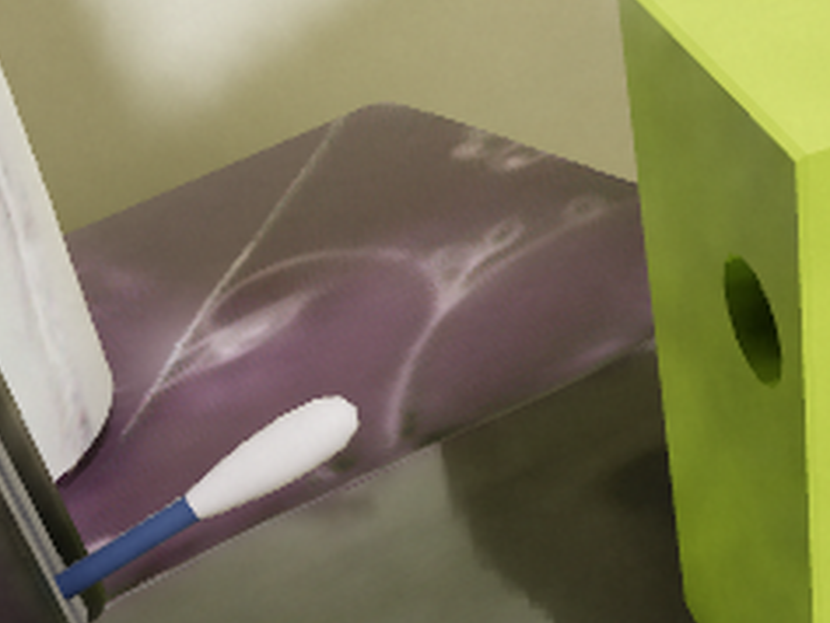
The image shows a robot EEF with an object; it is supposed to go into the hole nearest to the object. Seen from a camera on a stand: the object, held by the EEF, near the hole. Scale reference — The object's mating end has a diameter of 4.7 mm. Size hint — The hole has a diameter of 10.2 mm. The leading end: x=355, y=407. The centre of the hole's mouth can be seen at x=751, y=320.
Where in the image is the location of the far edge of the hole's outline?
x=731, y=325
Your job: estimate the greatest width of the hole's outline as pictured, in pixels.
139
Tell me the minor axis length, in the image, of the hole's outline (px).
42
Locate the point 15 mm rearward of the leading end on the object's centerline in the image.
x=195, y=505
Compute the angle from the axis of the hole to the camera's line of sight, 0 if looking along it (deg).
74
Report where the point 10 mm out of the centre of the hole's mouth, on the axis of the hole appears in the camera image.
x=611, y=360
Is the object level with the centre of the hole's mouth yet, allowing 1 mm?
no
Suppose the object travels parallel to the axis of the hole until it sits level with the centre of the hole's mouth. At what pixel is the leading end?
x=747, y=294
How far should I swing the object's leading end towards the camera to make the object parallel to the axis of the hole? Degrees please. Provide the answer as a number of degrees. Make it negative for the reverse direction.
-14
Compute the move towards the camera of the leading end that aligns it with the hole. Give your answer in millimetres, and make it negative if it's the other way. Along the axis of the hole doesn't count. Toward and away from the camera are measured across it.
-0.9
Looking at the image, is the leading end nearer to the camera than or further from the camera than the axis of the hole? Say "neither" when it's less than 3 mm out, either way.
neither
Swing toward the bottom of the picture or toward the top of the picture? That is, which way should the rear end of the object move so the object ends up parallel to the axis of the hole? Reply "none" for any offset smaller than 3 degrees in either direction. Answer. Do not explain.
up
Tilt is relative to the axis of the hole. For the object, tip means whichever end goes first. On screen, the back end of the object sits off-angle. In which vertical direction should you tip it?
Up
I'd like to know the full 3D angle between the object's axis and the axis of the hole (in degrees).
21
